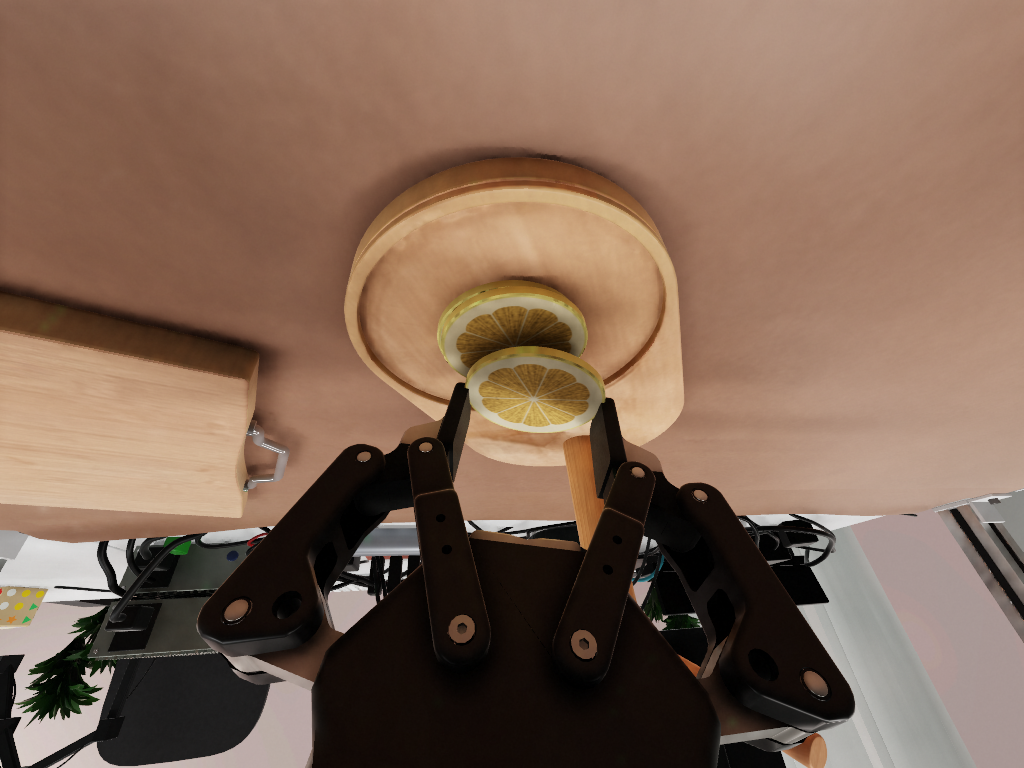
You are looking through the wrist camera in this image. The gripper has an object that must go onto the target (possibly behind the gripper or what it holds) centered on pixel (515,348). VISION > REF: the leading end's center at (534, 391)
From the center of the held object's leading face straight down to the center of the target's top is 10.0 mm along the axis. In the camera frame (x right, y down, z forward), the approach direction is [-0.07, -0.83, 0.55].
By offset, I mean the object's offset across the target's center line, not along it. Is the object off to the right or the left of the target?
It's off to the right.
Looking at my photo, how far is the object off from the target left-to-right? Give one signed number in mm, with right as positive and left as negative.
+6.1 mm
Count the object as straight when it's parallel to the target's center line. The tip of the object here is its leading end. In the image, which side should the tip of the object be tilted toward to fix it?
Left
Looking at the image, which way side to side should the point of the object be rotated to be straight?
Left
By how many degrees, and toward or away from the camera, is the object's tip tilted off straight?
3.1 degrees, away from the camera.
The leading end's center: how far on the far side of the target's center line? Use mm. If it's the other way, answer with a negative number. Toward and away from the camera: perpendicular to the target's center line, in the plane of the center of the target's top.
17.4
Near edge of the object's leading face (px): (531, 345)
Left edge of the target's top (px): (442, 356)
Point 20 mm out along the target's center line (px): (518, 390)
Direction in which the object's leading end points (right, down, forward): [0.10, -0.81, 0.58]
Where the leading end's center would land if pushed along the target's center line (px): (532, 371)
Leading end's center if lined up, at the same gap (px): (516, 368)
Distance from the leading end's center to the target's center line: 18.5 mm
